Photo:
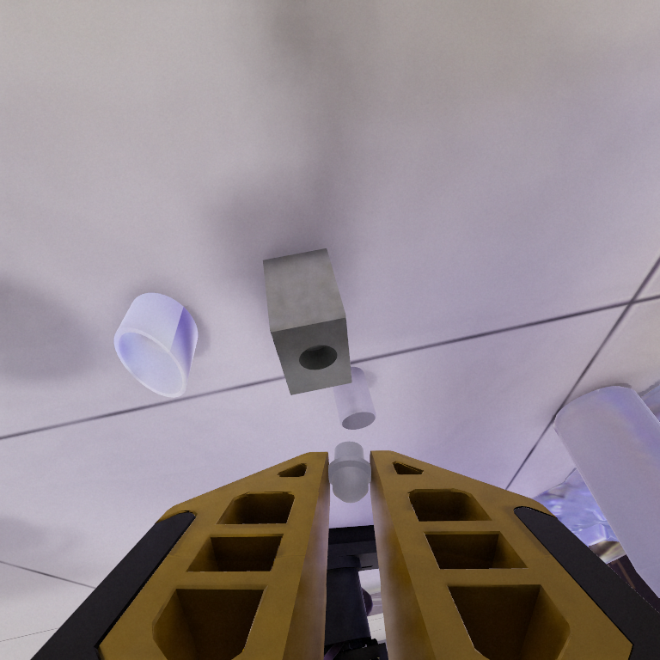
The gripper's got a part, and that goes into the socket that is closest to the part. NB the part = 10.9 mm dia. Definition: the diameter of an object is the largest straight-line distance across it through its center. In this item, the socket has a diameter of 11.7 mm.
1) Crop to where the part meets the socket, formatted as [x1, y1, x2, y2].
[200, 320, 450, 570]
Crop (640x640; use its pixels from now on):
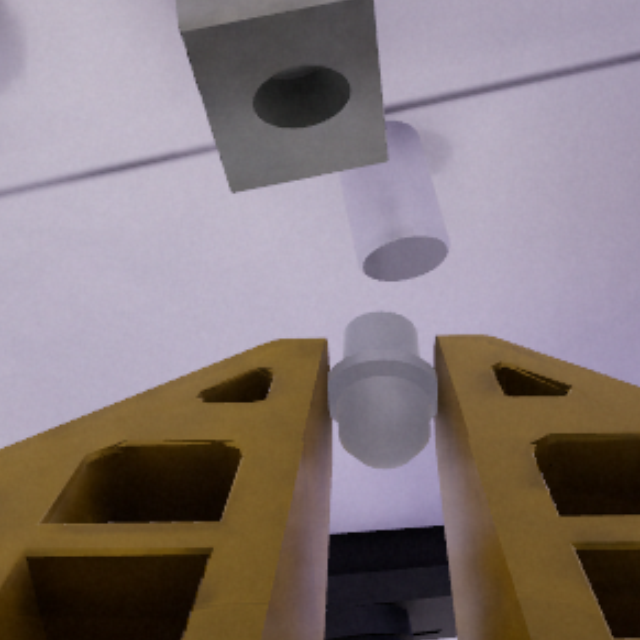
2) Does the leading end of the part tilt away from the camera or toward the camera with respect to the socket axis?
away
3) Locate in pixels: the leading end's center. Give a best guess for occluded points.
[380, 337]
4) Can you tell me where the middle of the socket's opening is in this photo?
[302, 98]
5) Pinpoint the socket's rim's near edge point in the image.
[295, 67]
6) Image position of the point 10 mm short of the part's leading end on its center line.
[383, 425]
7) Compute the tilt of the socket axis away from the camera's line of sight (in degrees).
52°
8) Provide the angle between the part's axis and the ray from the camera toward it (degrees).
50°
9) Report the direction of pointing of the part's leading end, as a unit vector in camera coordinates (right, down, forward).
[0.01, -0.53, 0.85]
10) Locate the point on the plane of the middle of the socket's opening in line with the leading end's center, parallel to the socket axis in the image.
[326, 95]
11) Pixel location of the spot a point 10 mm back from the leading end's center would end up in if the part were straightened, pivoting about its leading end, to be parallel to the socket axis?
[403, 438]
